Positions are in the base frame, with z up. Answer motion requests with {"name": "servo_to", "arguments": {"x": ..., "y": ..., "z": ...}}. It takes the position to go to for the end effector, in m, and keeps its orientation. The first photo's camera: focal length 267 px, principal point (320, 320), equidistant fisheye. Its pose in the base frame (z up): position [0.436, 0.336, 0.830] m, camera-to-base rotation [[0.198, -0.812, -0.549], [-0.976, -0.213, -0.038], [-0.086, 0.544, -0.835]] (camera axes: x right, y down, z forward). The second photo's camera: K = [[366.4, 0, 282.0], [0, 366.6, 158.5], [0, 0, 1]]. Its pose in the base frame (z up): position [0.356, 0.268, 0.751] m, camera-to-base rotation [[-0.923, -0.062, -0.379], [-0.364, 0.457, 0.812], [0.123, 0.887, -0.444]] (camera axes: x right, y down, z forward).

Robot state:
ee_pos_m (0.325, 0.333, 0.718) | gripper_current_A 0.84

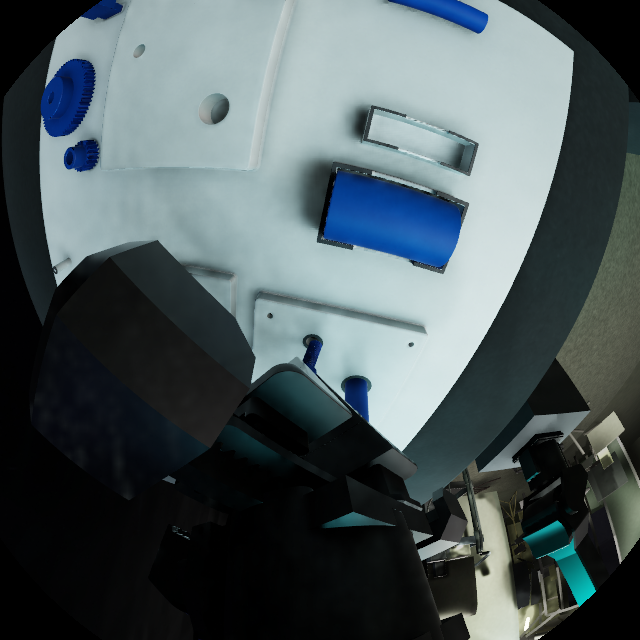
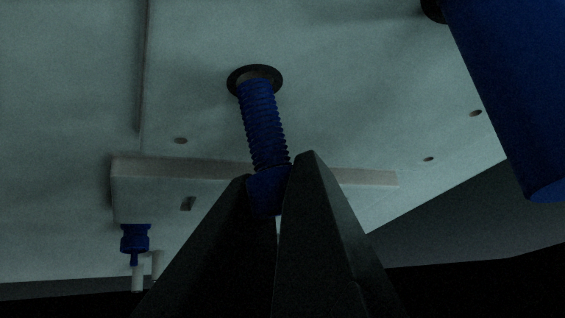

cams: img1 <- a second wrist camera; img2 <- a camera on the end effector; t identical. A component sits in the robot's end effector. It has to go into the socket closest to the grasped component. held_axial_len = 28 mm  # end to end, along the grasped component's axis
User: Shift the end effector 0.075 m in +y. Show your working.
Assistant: Now at (0.325, 0.333, 0.718)
Move by (0.000, 0.075, 0.000)
x: 0.325 + 0.000 = 0.325
y: 0.333 + 0.075 = 0.408
z: 0.718 + 0.000 = 0.718
So: {"name": "servo_to", "arguments": {"x": 0.325, "y": 0.408, "z": 0.718}}
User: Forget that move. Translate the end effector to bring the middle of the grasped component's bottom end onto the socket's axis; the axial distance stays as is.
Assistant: {"name": "servo_to", "arguments": {"x": 0.324, "y": 0.335, "z": 0.718}}
